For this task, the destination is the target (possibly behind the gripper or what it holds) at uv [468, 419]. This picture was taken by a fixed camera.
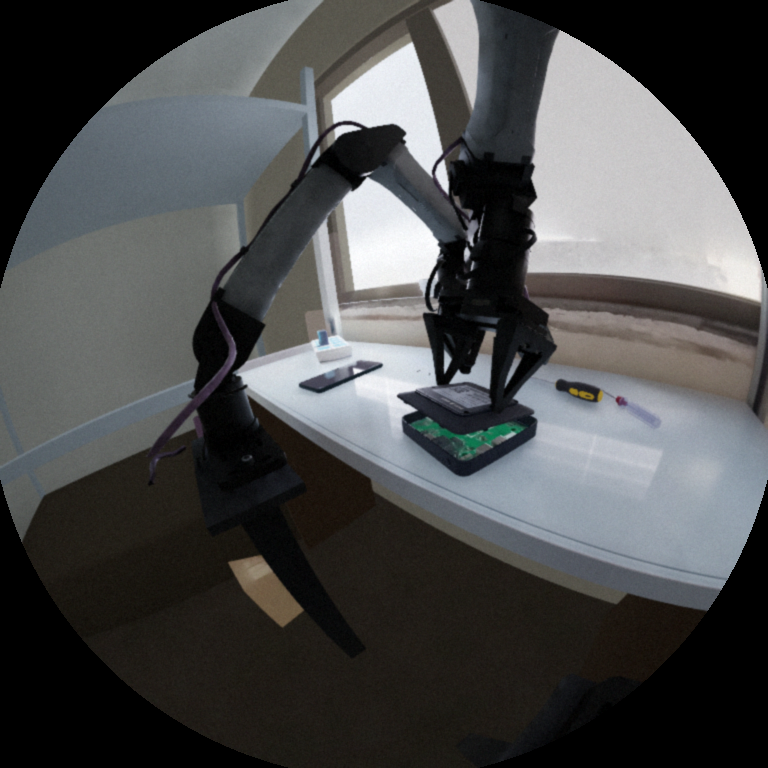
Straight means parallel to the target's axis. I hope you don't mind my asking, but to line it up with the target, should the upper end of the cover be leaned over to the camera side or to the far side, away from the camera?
Camera side

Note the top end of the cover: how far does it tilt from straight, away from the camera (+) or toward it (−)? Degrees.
6°

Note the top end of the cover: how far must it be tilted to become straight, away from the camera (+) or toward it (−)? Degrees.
-6°

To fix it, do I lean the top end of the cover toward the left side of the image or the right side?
Left side

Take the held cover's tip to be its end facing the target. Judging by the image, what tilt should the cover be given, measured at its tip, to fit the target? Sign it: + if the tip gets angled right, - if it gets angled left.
7°

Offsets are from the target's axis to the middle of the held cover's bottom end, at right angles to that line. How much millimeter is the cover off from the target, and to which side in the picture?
4.1 mm to the left
